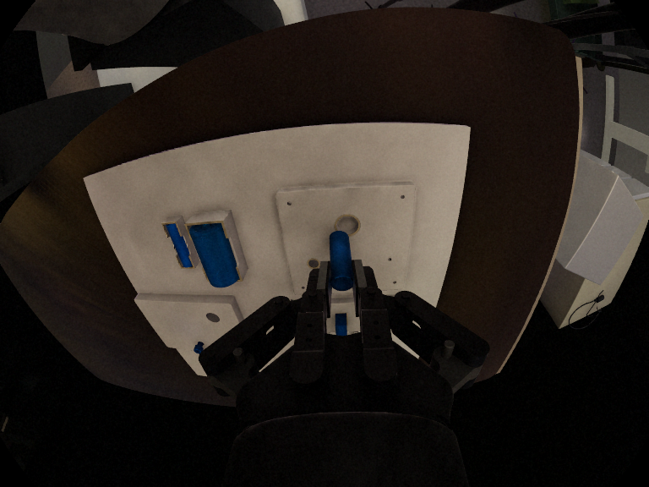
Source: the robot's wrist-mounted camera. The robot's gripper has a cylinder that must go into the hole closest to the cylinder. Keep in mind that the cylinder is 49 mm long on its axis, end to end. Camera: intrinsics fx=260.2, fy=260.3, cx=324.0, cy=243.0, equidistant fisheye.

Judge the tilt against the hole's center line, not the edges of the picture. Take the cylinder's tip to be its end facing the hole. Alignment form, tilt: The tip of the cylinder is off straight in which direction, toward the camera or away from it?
The tip is off straight by 7° toward the camera.
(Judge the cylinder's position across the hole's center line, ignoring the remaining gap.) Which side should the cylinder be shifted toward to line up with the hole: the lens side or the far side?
the lens side
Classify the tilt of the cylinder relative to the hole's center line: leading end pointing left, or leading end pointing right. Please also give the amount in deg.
Left, 1°
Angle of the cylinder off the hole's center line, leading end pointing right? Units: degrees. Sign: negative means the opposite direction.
-1
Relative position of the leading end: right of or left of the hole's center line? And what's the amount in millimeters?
Left, 7.5 mm
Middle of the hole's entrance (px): (347, 225)
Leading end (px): (339, 237)
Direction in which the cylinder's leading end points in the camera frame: [-0.01, -0.66, 0.76]
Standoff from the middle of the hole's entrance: 8.8 mm
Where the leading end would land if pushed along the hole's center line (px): (338, 231)
